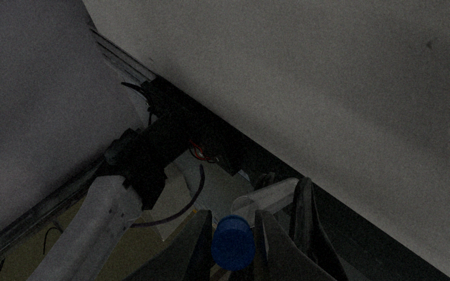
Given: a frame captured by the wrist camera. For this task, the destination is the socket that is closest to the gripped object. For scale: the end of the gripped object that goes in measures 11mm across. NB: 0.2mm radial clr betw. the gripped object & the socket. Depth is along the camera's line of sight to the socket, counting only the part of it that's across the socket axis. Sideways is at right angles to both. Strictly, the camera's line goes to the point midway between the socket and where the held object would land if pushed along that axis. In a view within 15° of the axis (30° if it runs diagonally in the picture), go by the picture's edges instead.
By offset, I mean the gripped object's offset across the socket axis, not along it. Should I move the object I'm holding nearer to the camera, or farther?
I should move it farther.

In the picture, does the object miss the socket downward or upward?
It misses downward in the picture.

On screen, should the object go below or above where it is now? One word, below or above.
above

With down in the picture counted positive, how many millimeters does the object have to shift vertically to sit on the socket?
-3.1 mm

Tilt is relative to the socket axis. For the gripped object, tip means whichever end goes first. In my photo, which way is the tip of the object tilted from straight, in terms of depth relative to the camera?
Away from the camera

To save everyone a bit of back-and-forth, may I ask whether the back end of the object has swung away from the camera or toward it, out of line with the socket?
Toward

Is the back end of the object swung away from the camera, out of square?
No

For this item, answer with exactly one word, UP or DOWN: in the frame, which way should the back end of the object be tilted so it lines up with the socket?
UP
